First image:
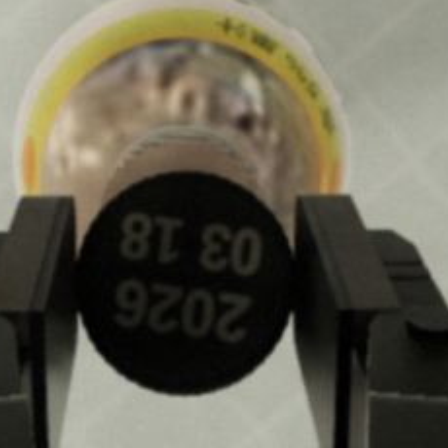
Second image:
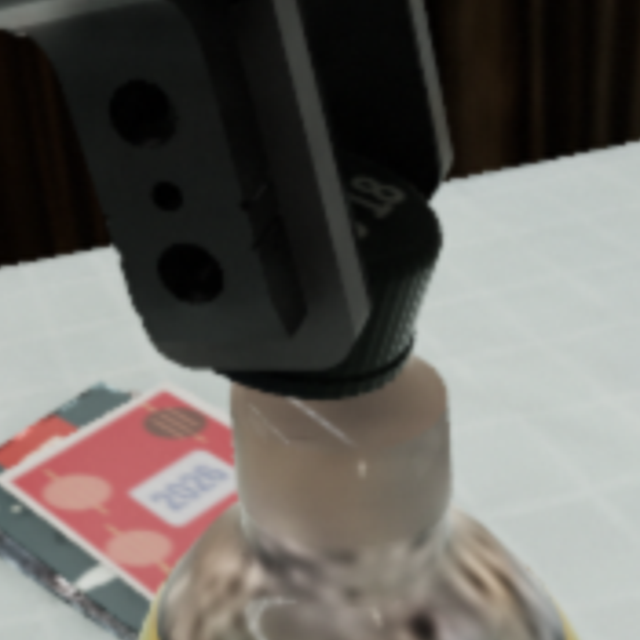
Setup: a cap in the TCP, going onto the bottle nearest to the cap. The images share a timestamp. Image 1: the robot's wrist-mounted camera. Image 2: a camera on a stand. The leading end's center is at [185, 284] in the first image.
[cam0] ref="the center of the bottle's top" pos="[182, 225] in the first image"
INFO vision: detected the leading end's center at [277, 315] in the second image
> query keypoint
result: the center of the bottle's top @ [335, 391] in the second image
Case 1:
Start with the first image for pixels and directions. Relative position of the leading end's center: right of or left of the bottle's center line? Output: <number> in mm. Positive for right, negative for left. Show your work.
Leading end at [185, 284], bottle at [182, 225]
Gap along the axis ≈ 9.9 mm
Pushed straight on, it lands at [184, 266]
Its miss has a component of 1.8 px right
Scale that way ≈ 6.7 px/mm
Offset = 1.8 / 6.7 = 0.3 mm
Answer: 0.3
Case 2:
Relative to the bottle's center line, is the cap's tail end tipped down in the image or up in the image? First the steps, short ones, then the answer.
Leading end at [185, 284]
10 mm back along its center line: [185, 280]
If it were straight, that would be at [185, 304]
The difference has a component of 22.9 px up in the image
At about 7.34 px/mm, that's 22.9 / 7.34 = 3.1 mm
Its tail end leans asin(3.1 / 10) = 18° that way, so its leading end points down in the image
Answer: up
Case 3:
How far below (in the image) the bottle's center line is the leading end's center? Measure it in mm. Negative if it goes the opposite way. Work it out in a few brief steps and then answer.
Leading end at [185, 284], bottle at [182, 225]
Gap along the axis ≈ 9.9 mm
Pushed straight on, it lands at [184, 266]
Its miss has a component of 41.1 px down in the image
Scale that way ≈ 6.56 px/mm
Offset = 41.1 / 6.56 = 6.3 mm
Answer: 6.3
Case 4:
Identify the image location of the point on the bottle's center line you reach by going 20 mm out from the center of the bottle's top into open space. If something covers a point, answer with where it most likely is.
[183, 258]
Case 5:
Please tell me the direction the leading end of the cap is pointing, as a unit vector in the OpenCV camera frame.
[-0.02, 0.20, 0.98]
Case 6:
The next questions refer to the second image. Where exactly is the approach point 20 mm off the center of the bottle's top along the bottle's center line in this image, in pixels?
[327, 243]
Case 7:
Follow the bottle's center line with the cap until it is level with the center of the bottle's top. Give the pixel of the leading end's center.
[283, 385]
